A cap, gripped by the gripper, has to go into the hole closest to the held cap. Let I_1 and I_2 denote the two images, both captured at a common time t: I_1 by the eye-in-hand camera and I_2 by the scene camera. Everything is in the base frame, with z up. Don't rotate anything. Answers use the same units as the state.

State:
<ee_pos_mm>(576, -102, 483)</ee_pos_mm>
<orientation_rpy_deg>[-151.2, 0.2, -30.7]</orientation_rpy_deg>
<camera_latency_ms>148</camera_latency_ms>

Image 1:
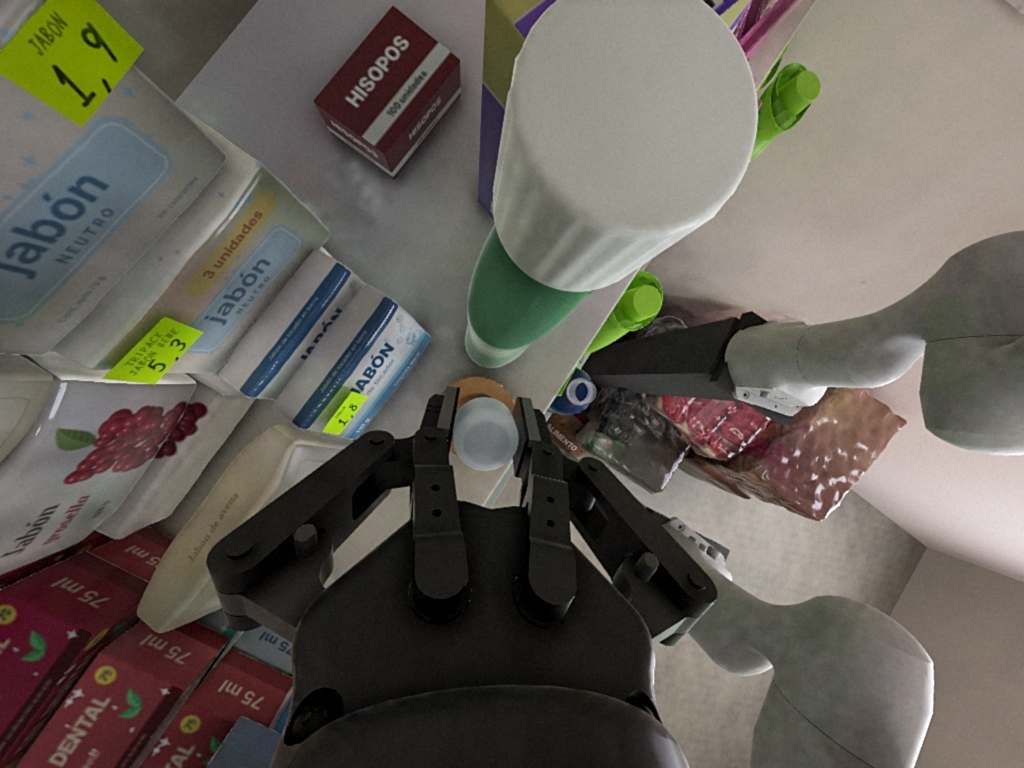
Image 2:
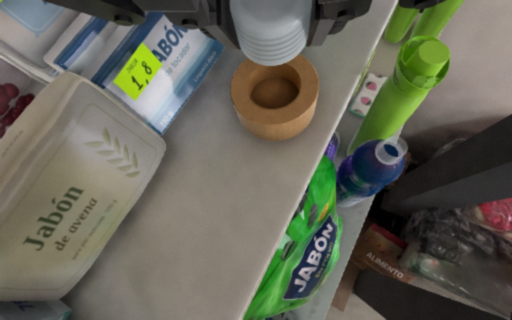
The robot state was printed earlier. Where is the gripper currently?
(576, -102, 483)

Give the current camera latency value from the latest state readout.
148 ms

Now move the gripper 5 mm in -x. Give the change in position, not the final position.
(-5, 0, 0)
